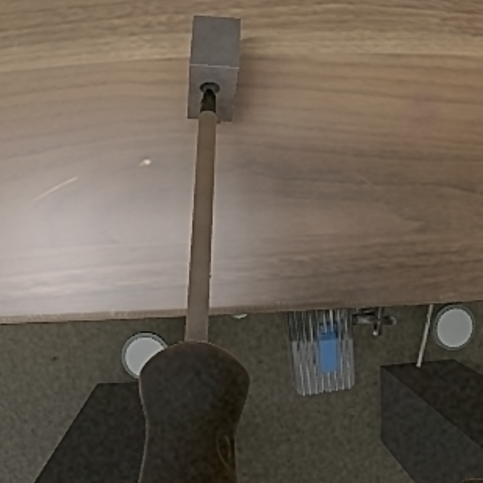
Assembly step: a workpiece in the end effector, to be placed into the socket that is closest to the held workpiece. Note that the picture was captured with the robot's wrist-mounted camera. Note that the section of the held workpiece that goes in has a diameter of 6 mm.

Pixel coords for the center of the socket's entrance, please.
[209, 88]
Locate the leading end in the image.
[209, 89]
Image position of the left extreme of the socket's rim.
[200, 87]
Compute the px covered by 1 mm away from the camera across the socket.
1.7
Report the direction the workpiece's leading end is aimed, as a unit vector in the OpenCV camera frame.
[0.06, -0.85, 0.53]
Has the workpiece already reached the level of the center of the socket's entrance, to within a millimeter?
Yes
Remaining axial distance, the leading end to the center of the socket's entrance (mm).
0.2 mm
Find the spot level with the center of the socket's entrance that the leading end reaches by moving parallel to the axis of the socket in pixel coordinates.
[209, 89]
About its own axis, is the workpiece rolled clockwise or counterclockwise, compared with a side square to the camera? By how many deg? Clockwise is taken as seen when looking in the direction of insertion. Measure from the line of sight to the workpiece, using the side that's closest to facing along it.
Unclear from this view: somewhere between 38° clockwise and 3° clockwise. I'd look again from closer, or from another side.
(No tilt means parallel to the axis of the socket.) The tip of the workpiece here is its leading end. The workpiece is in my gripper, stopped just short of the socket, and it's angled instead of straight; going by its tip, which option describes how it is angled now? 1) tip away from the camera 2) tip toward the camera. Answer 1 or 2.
1
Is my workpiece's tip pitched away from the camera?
Yes.
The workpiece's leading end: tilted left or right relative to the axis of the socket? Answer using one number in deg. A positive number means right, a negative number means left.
0
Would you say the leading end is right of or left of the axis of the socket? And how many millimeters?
Left, 0.2 mm
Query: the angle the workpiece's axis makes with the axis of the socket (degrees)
10°
